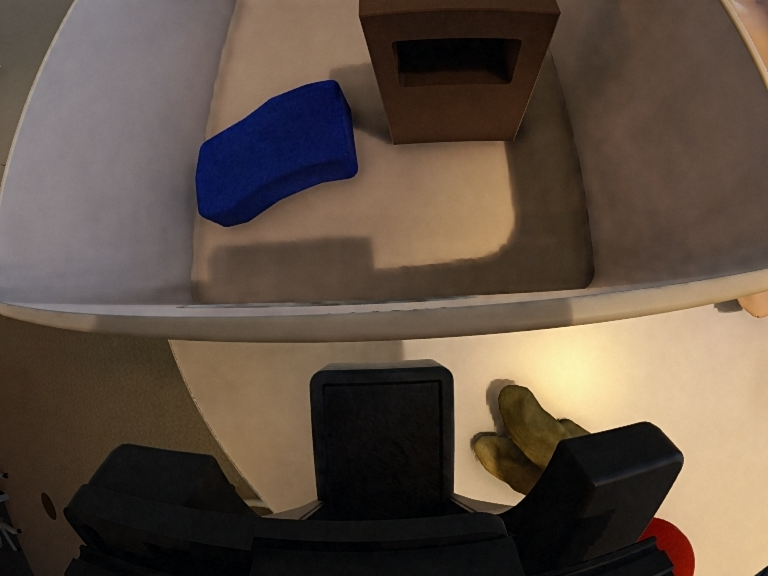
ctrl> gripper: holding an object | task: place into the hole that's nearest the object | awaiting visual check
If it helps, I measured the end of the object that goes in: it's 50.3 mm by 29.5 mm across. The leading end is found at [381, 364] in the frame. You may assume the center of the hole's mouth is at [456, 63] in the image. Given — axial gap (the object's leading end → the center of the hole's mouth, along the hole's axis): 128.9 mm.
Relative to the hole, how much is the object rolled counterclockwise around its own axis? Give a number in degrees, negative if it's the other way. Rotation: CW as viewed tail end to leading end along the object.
-9

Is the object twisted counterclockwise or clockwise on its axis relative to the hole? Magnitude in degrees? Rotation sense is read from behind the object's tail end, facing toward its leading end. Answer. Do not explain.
clockwise, 9°

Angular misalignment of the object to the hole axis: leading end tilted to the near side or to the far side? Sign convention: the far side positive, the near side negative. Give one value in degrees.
0

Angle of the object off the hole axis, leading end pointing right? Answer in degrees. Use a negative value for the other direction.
-1

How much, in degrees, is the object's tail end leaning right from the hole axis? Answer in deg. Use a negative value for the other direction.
1

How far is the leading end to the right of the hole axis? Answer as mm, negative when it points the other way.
-37
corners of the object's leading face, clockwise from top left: [313, 369], [325, 362], [436, 358], [449, 364]
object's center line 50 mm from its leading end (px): [386, 485]
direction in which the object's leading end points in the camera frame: [-0.04, -0.99, 0.10]
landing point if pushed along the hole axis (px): [376, 71]
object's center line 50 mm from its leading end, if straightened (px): [384, 485]
